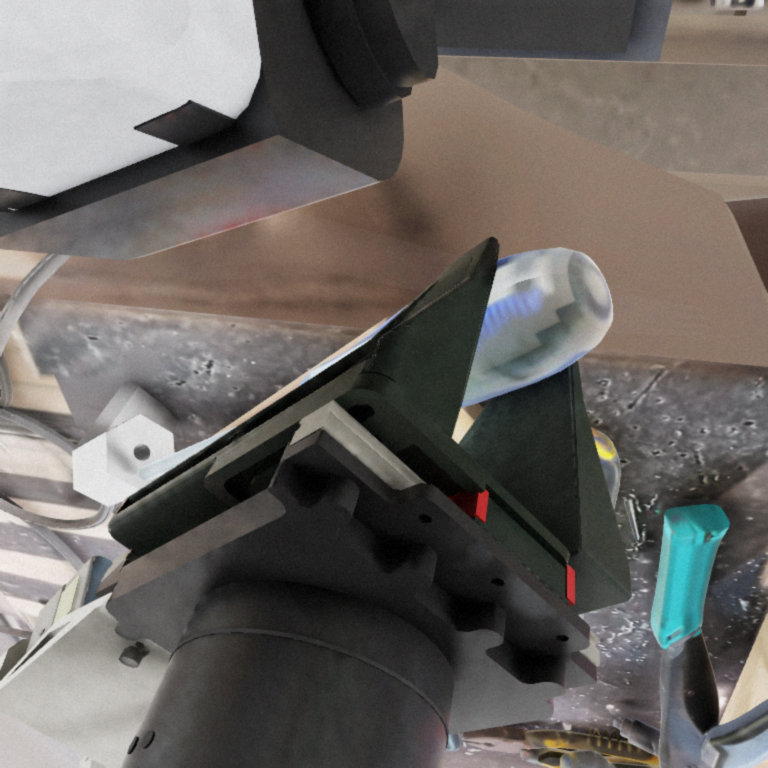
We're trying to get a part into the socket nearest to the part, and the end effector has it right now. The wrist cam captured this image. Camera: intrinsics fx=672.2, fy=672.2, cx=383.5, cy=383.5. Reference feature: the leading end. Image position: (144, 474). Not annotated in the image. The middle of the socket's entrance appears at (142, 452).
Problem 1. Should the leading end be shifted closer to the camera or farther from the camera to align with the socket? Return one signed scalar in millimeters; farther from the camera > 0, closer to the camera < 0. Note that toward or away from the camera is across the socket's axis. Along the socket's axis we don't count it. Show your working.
Leading end at (144, 474), socket at (142, 452)
Gap along the axis ≈ 6.2 mm
Pushed straight in, it lands at (139, 476)
Its miss has a component of 13.0 px closer to the camera
Scale that way ≈ 1.92 px/mm
Offset = 13.0 / 1.92 = 6.8 mm
Answer: 6.8
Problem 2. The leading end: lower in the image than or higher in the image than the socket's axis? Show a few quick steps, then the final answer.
Leading end at (144, 474), socket at (142, 452)
Gap along the axis ≈ 6.2 mm
Pushed straight in, it lands at (139, 476)
Its miss has a component of 20.6 px down in the image
Scale that way ≈ 2.01 px/mm
Offset = 20.6 / 2.01 = 10.2 mm
Answer: lower
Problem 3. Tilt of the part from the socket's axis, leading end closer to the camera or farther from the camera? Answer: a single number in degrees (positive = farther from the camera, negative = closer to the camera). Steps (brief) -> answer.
If it were straight, the part would be seen about 26° from end-on
It's seen about 27° from end-on
Its tail end leans 27 - 26 = 1° farther from the camera, so its leading end points closer to the camera
Answer: -1
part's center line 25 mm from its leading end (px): (168, 463)
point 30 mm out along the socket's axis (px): (169, 439)
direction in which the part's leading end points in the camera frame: [-0.68, 0.28, 0.67]
